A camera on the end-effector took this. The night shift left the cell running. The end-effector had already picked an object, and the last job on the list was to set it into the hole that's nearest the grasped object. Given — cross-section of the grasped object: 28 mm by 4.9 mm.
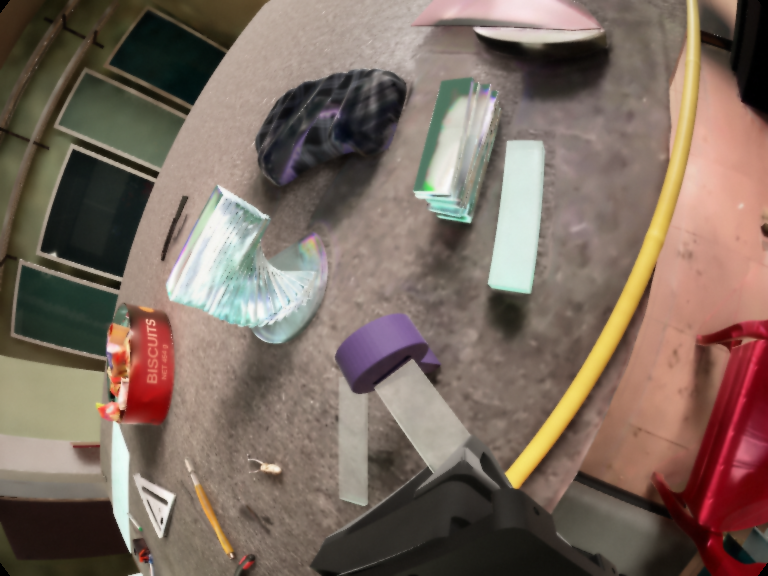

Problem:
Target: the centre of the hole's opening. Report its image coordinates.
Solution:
(391, 370)
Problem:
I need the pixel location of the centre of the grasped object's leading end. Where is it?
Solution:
(393, 373)
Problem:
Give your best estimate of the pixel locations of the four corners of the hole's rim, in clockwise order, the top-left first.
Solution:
(371, 384), (407, 355), (412, 355), (377, 384)
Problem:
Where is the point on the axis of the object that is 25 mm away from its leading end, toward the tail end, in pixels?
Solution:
(418, 408)
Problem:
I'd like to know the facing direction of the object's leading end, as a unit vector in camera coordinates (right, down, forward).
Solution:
[-0.53, -0.68, 0.50]
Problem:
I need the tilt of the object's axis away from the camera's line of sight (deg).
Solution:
73
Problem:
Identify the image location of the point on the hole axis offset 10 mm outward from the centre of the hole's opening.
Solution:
(400, 384)
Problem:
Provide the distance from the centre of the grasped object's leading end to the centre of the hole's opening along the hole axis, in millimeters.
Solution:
2.5
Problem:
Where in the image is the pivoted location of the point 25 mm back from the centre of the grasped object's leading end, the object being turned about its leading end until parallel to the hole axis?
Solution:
(416, 409)
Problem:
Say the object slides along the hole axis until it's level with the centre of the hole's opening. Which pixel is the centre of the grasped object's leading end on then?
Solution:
(391, 370)
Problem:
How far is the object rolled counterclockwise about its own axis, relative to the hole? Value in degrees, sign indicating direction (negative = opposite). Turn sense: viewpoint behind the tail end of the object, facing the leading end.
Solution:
-17
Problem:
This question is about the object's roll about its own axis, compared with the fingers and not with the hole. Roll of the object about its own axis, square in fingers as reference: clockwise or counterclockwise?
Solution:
Clockwise
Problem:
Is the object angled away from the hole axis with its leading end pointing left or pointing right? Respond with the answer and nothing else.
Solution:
Left
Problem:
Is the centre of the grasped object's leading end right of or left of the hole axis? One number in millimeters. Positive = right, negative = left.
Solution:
0.1
